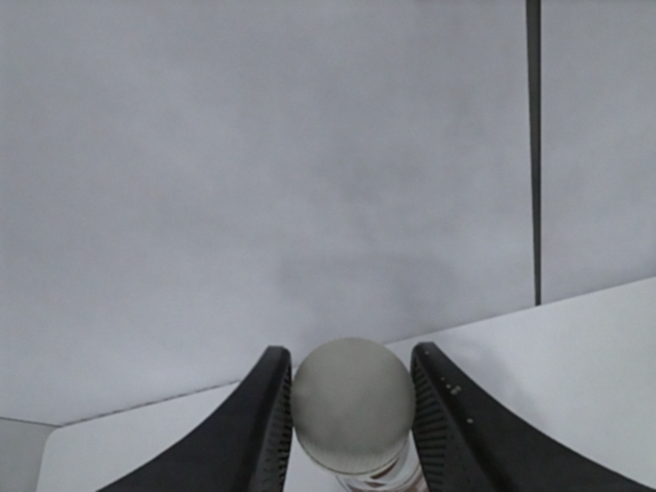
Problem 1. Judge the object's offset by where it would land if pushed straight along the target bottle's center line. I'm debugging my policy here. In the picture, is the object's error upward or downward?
Upward

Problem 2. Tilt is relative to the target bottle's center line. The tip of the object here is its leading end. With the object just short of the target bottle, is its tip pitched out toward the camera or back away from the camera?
Back away from the camera

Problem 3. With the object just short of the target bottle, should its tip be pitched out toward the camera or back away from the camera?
Out toward the camera

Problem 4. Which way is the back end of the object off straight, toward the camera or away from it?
Toward the camera, by 15°.

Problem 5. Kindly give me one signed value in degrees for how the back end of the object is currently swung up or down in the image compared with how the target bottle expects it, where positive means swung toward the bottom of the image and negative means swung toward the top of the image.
-20°

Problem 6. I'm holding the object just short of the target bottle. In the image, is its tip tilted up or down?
Down

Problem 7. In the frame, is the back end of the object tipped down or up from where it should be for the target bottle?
up

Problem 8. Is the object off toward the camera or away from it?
away
